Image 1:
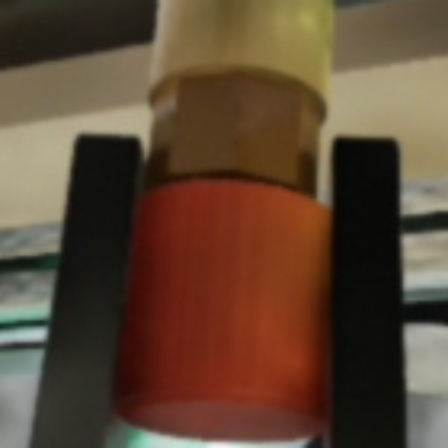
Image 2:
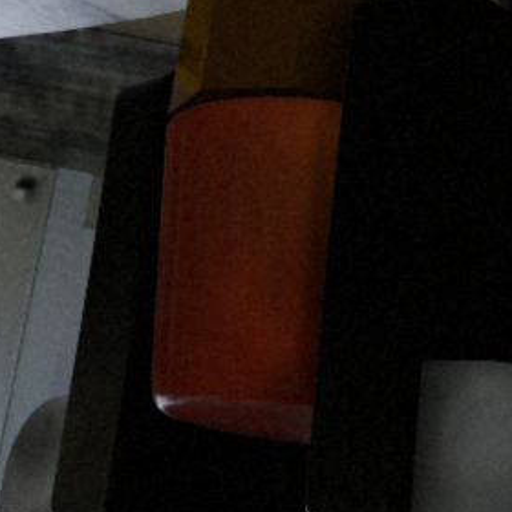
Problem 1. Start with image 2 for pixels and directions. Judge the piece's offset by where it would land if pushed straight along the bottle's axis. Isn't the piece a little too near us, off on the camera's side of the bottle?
No

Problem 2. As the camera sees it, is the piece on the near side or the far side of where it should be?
the far side

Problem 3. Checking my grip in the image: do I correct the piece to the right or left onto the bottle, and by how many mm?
Left, 2.1 mm

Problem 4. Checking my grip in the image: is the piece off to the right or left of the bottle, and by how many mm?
Right, 2.1 mm
